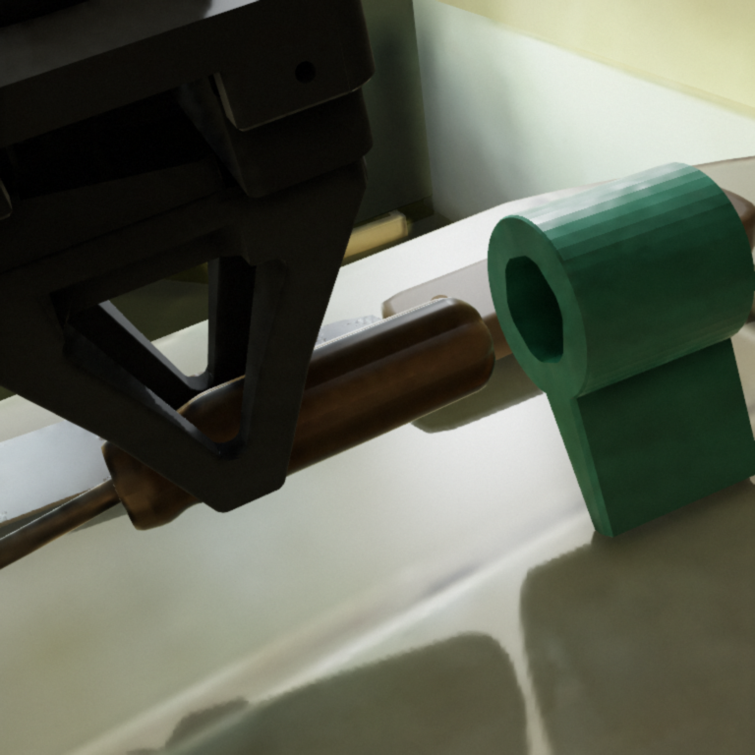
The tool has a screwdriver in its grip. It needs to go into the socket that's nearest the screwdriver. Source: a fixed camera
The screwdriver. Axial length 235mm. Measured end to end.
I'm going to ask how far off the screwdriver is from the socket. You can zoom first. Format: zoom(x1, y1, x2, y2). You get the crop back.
zoom(240, 180, 620, 560)
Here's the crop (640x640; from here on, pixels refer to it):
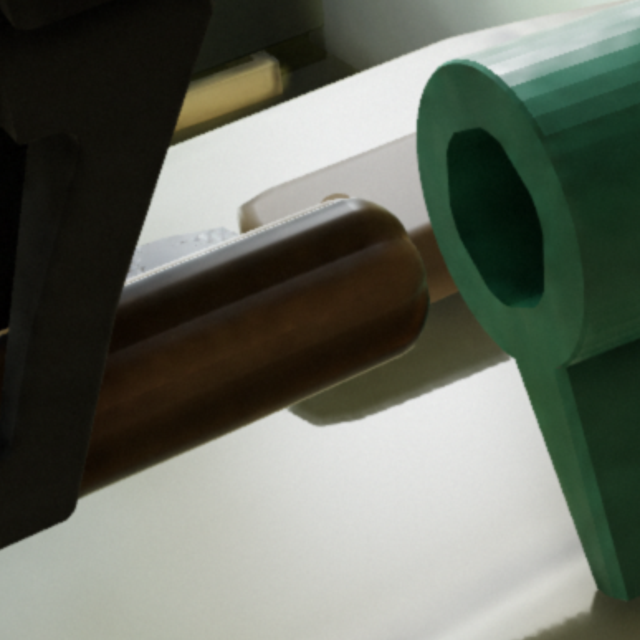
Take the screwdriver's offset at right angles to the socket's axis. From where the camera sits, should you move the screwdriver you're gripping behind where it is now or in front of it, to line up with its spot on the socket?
In front
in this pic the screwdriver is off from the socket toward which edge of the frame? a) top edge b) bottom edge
b
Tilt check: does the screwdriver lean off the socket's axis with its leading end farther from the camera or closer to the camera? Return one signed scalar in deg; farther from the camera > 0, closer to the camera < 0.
-3
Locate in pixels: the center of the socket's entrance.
(493, 219)
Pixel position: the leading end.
(411, 254)
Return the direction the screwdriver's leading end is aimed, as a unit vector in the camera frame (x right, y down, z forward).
[0.89, -0.41, 0.19]
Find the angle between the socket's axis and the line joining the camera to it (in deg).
66
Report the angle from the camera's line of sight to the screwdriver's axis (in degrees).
72
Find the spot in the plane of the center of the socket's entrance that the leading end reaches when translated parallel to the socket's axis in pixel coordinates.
(482, 228)
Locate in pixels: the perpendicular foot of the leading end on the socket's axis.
(422, 245)
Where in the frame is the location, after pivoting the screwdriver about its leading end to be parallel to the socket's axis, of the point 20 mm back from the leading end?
(272, 304)
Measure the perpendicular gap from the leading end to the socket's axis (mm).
4.5
